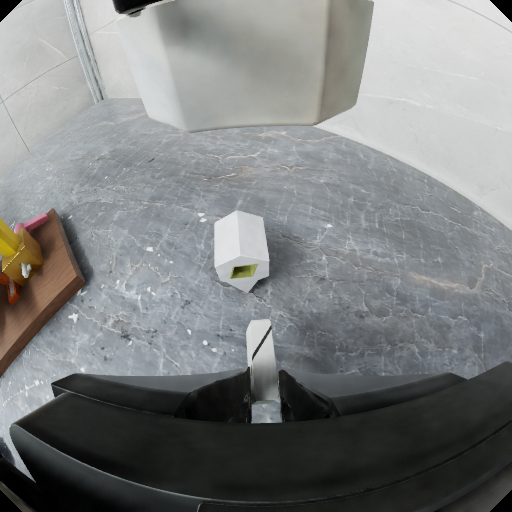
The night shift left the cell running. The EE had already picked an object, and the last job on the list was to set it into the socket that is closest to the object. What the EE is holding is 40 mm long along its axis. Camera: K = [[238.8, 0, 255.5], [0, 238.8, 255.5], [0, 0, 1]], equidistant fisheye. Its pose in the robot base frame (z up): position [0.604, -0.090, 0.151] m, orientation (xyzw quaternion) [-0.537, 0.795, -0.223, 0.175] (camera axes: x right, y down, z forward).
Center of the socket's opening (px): x=243, y=271
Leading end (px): x=257, y=323
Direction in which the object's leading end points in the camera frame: [-0.07, -0.69, 0.72]
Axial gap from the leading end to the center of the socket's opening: 33 mm
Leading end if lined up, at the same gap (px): x=248, y=327
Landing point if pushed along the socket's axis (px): x=251, y=267
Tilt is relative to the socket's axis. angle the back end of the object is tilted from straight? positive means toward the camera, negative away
+12.9°
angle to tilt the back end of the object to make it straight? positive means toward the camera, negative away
-12.9°
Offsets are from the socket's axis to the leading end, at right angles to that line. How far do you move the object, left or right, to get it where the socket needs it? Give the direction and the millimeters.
5 mm left
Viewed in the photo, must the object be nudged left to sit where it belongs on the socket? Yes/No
Yes
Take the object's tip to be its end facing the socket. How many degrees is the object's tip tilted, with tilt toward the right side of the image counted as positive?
1.5°
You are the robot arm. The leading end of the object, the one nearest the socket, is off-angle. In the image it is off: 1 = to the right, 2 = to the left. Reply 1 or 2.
1
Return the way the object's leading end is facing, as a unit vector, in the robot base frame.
[0.93, -0.28, -0.22]
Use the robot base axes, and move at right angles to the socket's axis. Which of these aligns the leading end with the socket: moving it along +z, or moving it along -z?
-z
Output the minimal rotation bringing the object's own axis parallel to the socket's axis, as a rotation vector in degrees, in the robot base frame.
[-3, -12, 1]
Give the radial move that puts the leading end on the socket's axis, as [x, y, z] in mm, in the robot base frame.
[1.4, 4.9, -4.1]
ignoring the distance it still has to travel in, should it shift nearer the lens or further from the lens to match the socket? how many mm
further from the lens, 4 mm
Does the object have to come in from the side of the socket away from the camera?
No
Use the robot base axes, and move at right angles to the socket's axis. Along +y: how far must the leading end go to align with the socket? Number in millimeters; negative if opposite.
+5
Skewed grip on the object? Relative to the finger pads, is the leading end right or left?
Left
